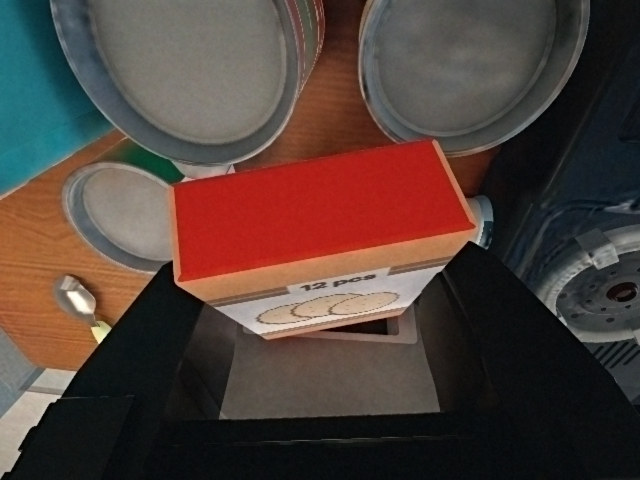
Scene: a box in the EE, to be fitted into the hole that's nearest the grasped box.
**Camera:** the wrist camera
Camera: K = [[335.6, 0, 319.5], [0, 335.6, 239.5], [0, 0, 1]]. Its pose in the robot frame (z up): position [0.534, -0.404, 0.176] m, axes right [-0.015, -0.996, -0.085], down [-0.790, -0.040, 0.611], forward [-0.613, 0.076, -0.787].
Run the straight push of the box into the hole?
Not yet. Roll the box 14° clockwise, as seen from its back end. Then push it straight in.
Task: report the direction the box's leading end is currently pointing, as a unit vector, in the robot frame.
[-0.87, 0.00, -0.49]
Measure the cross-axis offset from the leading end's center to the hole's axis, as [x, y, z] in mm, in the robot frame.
[-0.2, -0.2, 0.4]
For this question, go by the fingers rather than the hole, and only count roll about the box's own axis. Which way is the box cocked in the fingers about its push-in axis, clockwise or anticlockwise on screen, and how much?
anticlockwise, 8°
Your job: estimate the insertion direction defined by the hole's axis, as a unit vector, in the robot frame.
[-0.88, 0.00, -0.48]
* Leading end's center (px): (327, 301)
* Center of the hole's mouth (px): (328, 303)
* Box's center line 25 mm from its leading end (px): (325, 282)
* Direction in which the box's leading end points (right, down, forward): [0.05, 0.39, 0.92]
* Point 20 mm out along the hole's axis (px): (326, 288)
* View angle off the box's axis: 13°
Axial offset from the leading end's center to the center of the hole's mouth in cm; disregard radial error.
Can't tell exactly when looking along the axis: roughly 0 to 0.7 cm. A look from the side would settle it.
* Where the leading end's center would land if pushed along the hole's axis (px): (327, 301)
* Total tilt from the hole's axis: 1°
